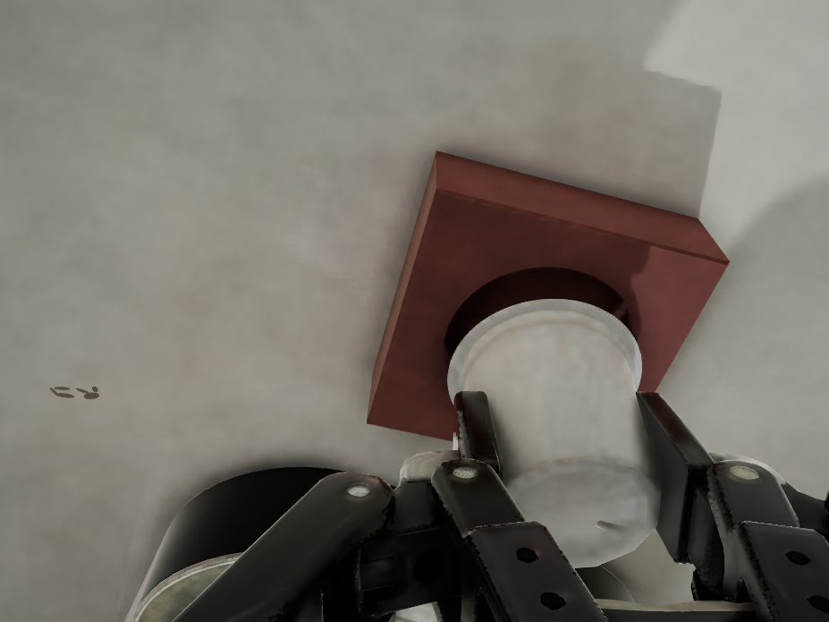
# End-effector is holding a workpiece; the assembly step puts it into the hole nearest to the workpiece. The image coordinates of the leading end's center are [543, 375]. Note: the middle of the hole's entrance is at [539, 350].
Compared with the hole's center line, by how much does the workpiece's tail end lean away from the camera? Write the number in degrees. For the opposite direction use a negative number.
+2
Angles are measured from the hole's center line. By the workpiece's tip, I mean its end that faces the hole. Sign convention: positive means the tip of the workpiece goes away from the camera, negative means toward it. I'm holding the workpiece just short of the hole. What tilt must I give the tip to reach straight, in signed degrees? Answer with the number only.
2
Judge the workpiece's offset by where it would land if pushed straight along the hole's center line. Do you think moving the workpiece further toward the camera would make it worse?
No
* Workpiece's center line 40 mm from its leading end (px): [569, 495]
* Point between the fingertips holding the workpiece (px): [553, 425]
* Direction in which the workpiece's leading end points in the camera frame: [0.01, -0.56, 0.83]
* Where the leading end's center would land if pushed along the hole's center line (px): [540, 362]
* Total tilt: 2 degrees
